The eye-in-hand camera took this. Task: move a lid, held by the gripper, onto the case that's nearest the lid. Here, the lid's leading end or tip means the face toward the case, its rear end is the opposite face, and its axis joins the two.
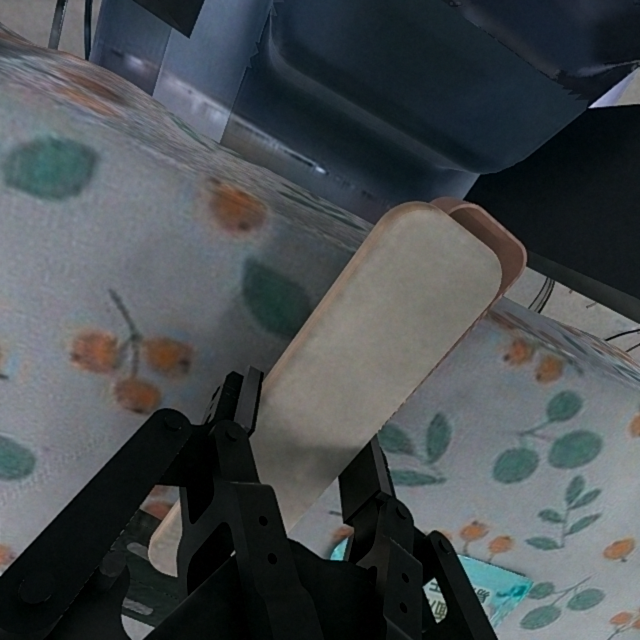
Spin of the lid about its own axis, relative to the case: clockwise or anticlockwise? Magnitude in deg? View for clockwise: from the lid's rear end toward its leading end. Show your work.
Across its leading end, its midline runs from (248,401) to (351,449)
Matched to the case, that would run from (248,400) to (350,450)
So it's rolled about 1° anticlockwise
Answer: Anticlockwise, 1 degree

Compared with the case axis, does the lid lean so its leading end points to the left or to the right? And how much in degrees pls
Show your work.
Leading end at (302,427)
10 mm back along its center line: (304,443)
If it were straight, that would be at (304,443)
The difference has a component of 0.1 px to the left
At about 2.52 px/mm, that's 0.1 / 2.52 = 0.0 mm
Its rear end leans asin(0.0 / 10) = 0° that way
Answer: 0 degrees

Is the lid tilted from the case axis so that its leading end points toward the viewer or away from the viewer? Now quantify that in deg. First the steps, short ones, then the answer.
If it were straight, the lid would be seen about 41° from end-on
It's seen about 40° from end-on
Its rear end leans 41 - 40 = 1° toward the viewer, so its leading end points away from the viewer
Answer: Away, 1 degree

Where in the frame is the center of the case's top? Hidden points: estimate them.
(350,401)

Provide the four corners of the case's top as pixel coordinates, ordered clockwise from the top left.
(463,189), (539,257), (275,545), (198,518)

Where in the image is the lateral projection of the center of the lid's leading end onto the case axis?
(356,419)

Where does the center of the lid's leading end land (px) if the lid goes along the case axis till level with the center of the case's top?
(300,408)

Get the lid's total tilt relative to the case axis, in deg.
0 degrees
